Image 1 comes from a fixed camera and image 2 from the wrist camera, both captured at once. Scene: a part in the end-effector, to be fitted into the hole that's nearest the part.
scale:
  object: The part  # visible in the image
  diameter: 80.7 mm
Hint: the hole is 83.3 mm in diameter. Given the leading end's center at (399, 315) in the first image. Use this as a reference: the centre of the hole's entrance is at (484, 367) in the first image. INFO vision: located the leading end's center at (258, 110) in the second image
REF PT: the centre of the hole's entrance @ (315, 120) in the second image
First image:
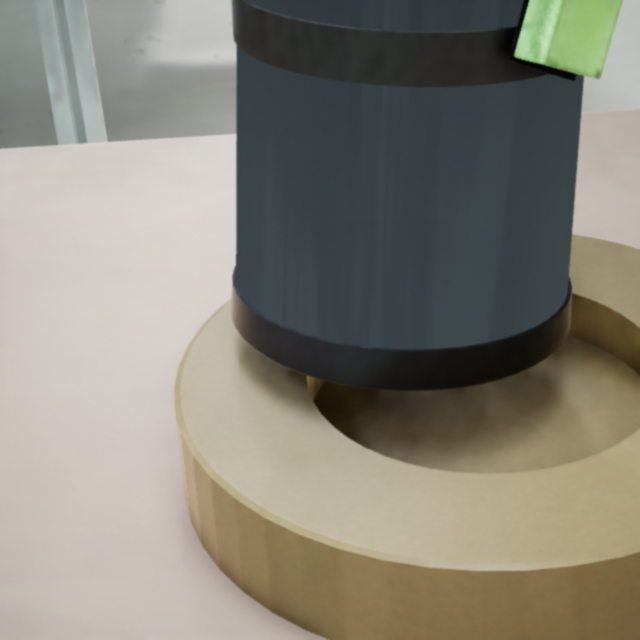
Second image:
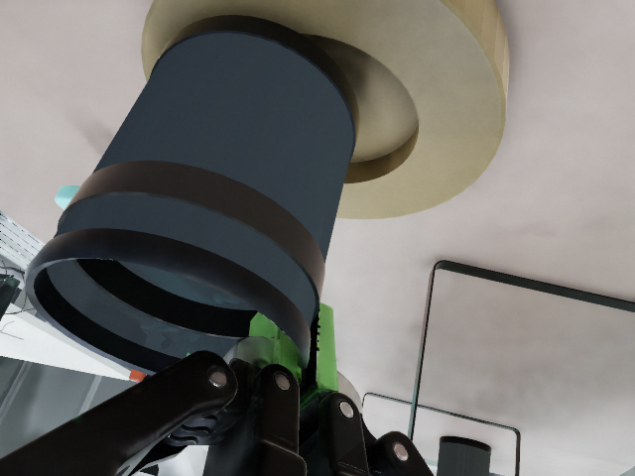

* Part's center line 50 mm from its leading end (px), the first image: (407, 114)
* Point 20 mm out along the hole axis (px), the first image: (484, 293)
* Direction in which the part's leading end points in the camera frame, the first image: [-0.01, 0.91, 0.42]
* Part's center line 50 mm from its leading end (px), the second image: (219, 207)
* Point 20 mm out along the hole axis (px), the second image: (303, 158)
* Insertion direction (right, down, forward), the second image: [0.23, -0.85, 0.48]
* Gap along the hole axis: 7.7 mm
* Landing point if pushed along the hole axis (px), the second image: (263, 96)
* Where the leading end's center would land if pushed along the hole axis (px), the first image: (400, 342)
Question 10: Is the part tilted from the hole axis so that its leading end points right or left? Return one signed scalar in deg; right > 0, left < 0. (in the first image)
-3
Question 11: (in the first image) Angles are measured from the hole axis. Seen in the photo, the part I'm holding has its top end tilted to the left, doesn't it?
No
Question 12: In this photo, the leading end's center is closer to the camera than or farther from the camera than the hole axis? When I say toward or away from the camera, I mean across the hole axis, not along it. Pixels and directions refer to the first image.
Farther
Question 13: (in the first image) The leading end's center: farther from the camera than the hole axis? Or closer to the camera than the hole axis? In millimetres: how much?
Farther, 11.6 mm
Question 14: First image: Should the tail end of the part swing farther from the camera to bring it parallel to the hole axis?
No
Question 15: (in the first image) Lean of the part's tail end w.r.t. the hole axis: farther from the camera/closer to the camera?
Farther
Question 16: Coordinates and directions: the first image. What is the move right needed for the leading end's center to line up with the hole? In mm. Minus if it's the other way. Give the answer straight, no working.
19.8
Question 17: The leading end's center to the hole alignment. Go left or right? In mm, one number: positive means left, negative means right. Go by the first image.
-19.8
